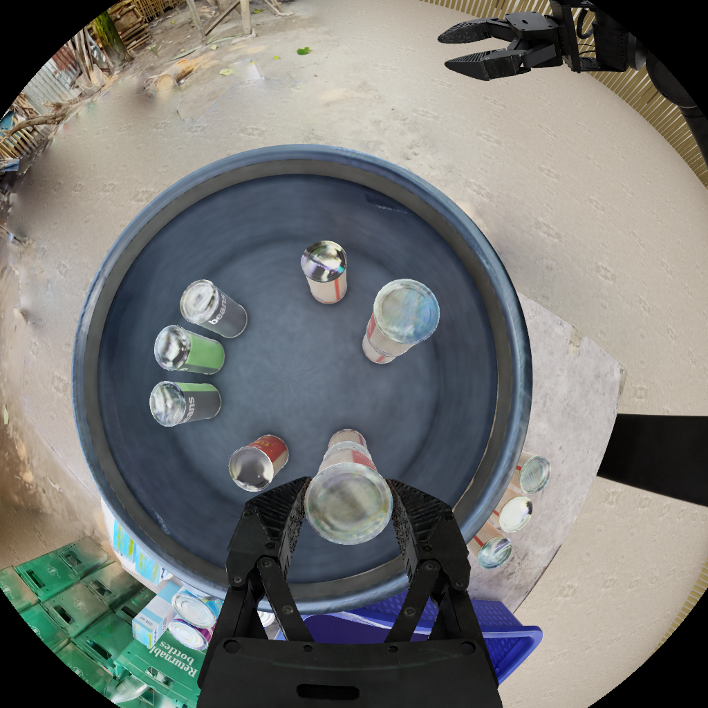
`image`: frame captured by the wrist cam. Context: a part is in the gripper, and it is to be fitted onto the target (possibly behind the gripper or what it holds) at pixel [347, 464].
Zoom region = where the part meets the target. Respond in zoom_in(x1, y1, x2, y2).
zoom_in(280, 410, 420, 550)
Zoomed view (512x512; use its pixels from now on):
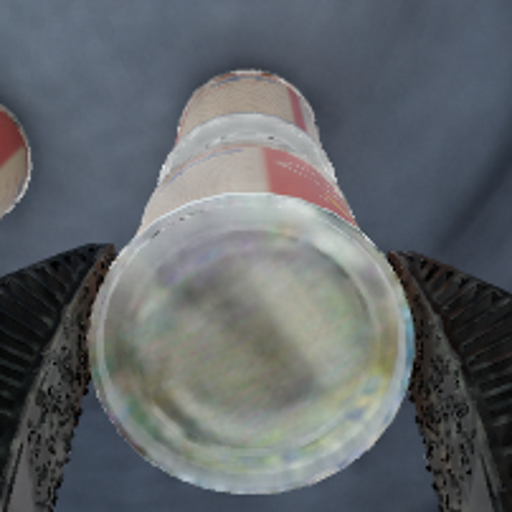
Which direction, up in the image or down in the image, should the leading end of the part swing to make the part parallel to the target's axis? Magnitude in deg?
up, 6 deg
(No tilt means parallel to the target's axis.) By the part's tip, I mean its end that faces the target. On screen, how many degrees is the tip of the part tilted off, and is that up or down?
6°, down
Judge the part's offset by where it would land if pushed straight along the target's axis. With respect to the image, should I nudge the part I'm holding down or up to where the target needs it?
down
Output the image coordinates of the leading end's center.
(248, 244)
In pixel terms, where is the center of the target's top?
(247, 200)
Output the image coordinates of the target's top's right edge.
(339, 199)
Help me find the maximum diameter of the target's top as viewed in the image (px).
182 px
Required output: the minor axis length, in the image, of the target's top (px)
170 px
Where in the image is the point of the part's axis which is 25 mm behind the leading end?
(248, 267)
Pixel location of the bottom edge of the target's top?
(247, 285)
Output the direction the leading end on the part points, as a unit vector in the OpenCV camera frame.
[-0.03, 0.22, 0.97]
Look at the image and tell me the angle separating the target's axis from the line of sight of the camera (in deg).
15 deg
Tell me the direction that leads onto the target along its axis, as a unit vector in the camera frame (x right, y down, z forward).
[-0.02, 0.11, 0.99]
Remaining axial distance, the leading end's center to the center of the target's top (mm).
Unclear from this far: roughly 25 to 57 mm. A closer look would help.
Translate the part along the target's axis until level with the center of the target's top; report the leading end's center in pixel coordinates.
(248, 192)
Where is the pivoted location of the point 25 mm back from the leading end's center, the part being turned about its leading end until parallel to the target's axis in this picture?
(247, 279)
